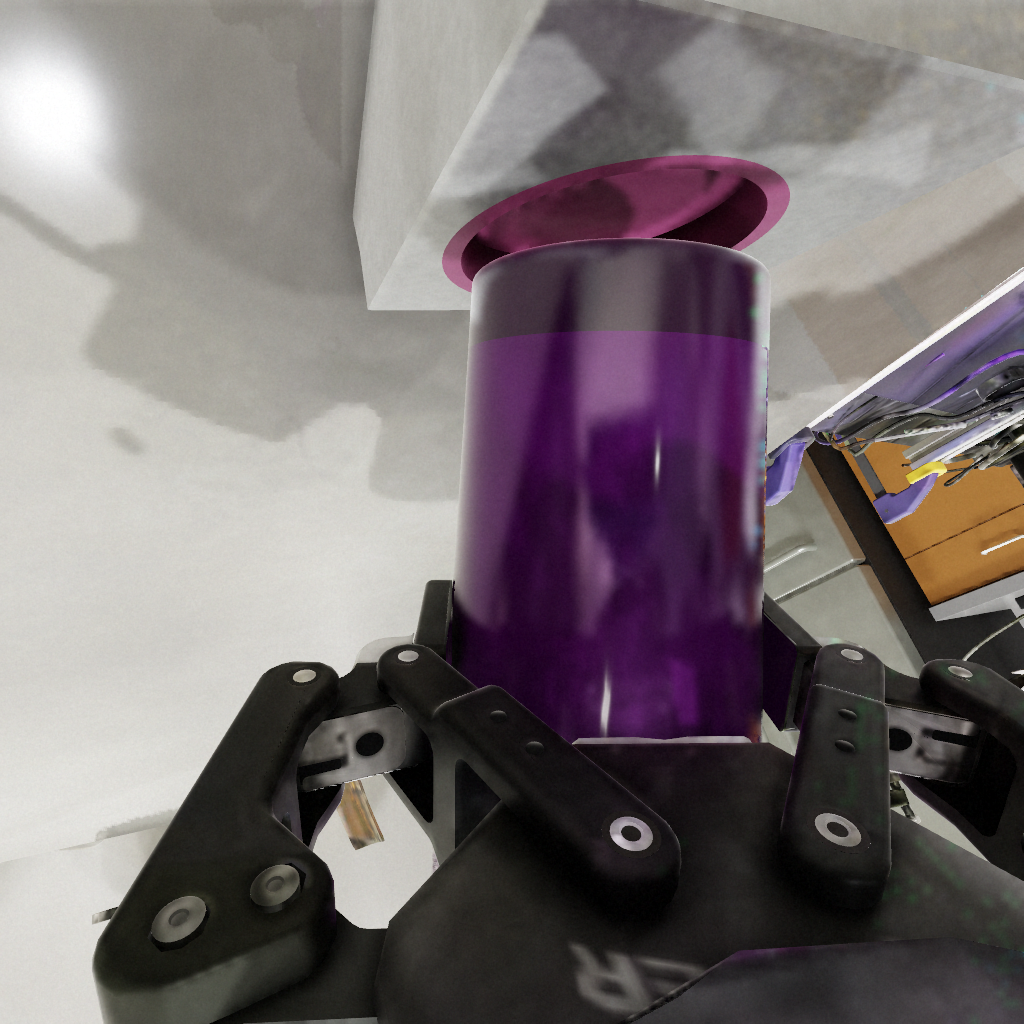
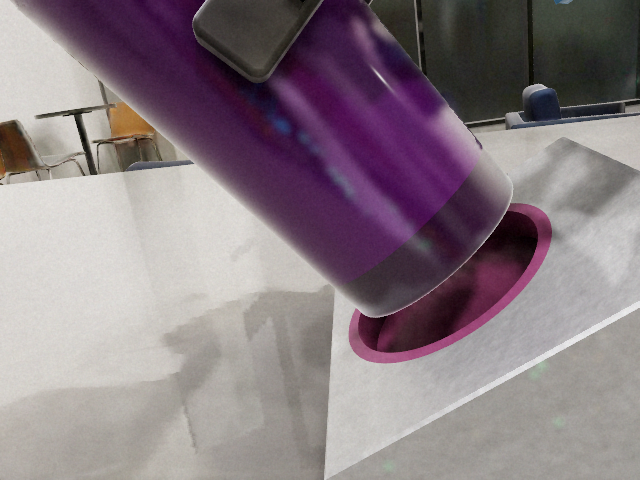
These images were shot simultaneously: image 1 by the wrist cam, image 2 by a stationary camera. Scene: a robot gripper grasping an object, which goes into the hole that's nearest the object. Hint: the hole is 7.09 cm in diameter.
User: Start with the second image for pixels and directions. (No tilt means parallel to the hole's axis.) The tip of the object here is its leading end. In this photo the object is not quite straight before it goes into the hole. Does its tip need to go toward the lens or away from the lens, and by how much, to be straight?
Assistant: Away from the lens, 7°
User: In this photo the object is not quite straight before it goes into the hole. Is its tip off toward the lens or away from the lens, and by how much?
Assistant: Toward the lens, 7°
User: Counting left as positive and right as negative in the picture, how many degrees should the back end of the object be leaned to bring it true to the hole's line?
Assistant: -7°
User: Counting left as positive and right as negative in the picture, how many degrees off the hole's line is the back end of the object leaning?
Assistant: 7°
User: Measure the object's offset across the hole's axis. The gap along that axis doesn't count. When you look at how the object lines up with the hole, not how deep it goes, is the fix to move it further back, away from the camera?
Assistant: No
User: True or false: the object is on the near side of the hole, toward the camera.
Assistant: False
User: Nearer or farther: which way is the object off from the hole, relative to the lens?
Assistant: Farther
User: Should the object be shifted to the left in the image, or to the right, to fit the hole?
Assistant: It should be shifted to the left.
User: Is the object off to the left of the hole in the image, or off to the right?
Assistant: It's off to the right.
